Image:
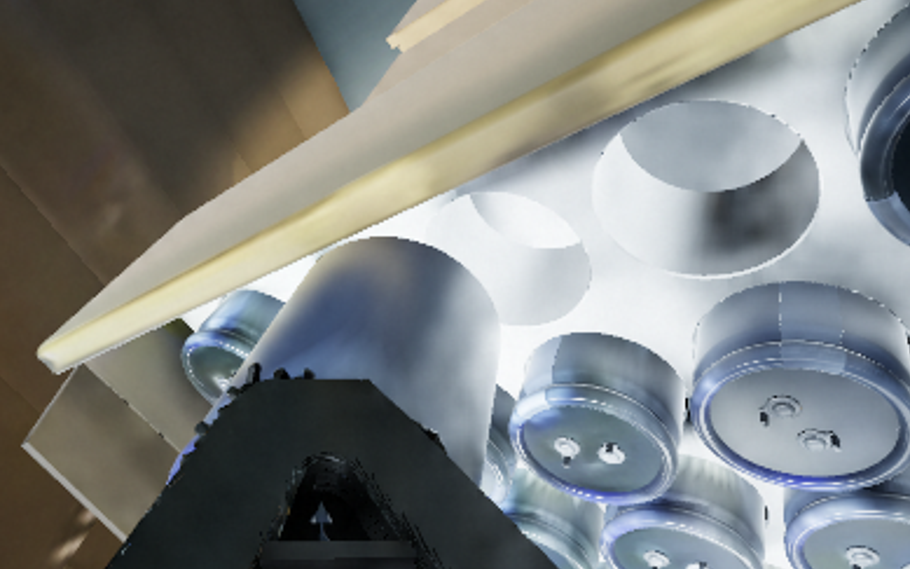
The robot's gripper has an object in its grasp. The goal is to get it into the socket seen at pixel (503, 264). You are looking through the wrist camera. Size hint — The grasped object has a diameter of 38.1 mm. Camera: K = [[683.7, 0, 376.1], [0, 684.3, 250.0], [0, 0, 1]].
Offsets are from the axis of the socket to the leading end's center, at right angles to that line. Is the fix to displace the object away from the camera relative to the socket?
Yes
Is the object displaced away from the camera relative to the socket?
No
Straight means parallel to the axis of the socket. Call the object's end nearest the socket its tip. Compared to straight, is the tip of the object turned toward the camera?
No
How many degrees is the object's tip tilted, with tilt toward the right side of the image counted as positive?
-5°
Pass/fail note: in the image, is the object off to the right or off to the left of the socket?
Off to the left
